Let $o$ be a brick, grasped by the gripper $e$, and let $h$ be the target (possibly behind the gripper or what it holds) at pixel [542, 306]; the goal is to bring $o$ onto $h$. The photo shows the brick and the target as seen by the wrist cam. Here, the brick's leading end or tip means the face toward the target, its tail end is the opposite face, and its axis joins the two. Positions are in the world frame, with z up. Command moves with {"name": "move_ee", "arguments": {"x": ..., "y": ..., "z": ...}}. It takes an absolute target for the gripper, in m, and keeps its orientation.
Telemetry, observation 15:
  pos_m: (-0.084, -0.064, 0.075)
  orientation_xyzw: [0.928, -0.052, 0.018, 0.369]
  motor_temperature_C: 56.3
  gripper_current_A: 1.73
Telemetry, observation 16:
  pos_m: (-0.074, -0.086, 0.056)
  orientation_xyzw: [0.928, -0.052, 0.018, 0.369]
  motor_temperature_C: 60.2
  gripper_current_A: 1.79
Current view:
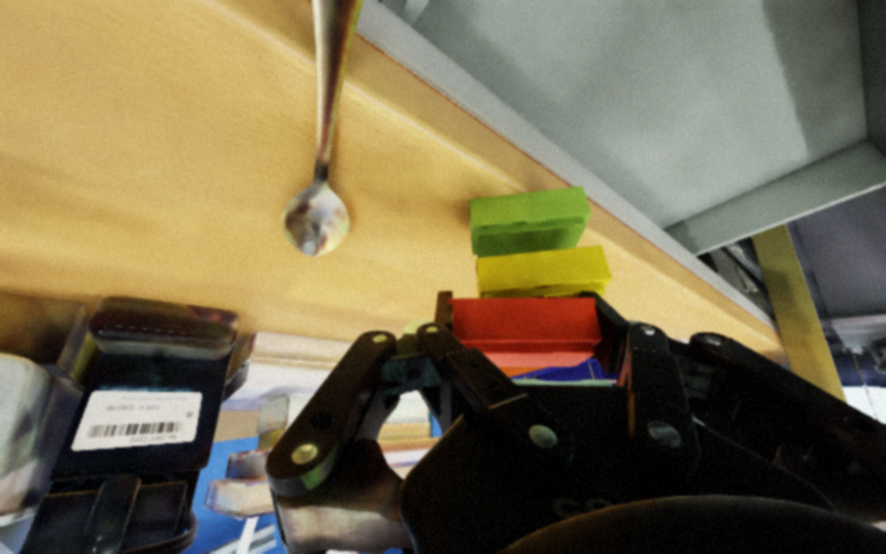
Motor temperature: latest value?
60.2 C

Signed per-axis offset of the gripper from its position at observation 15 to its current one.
(0.010, -0.022, -0.019)

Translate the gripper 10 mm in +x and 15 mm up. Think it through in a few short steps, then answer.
Now at (-0.074, -0.086, 0.056)
Move by (0.010, 0.000, 0.015)
x: -0.074 + 0.010 = -0.064
y: -0.086 + 0.000 = -0.086
z: 0.056 + 0.015 = 0.071
Final answer: {"name": "move_ee", "arguments": {"x": -0.064, "y": -0.086, "z": 0.071}}
